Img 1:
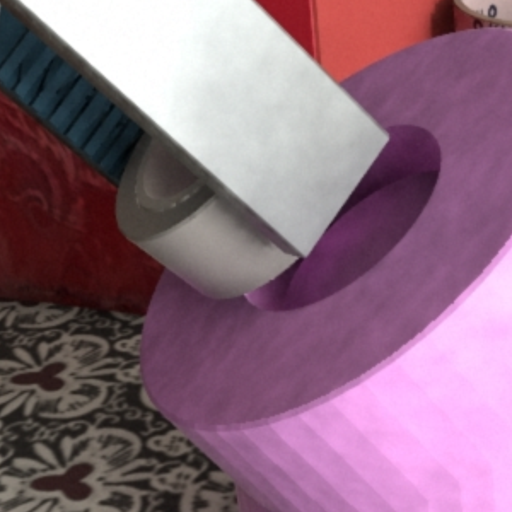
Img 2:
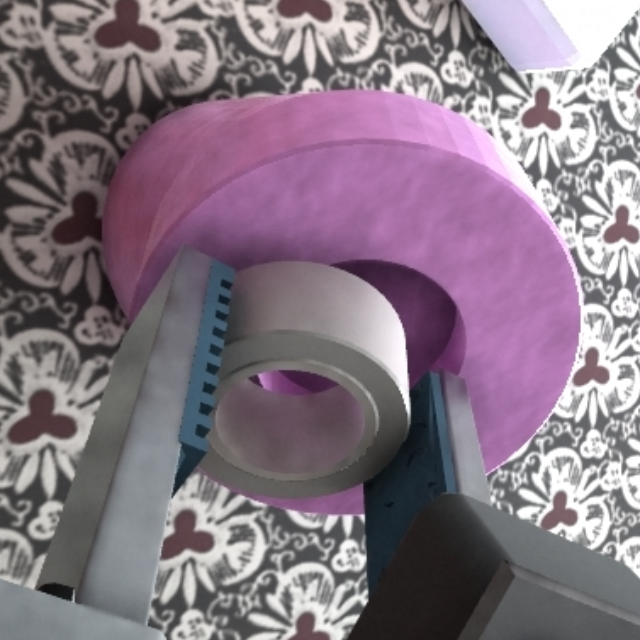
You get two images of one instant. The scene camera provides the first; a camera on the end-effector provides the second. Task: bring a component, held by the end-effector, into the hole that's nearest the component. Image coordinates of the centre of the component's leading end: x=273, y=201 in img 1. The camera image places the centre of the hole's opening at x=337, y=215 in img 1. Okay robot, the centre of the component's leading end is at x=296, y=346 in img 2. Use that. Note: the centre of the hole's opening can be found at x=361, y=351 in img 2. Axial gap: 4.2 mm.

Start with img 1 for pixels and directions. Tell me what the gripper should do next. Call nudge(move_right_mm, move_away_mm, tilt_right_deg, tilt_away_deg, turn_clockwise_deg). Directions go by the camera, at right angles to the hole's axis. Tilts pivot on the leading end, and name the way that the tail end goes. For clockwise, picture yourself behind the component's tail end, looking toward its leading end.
nudge(6.2, -11.5, 7, 2, 0)
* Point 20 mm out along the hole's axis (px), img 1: x=262, y=132
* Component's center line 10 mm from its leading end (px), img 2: x=293, y=386
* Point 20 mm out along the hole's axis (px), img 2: x=370, y=421
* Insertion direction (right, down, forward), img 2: [-0.10, -0.48, 0.87]
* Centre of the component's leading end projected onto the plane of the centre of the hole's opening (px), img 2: x=295, y=333
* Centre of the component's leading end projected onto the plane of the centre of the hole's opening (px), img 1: x=288, y=217
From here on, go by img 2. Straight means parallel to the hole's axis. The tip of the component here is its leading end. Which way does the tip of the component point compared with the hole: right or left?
Right
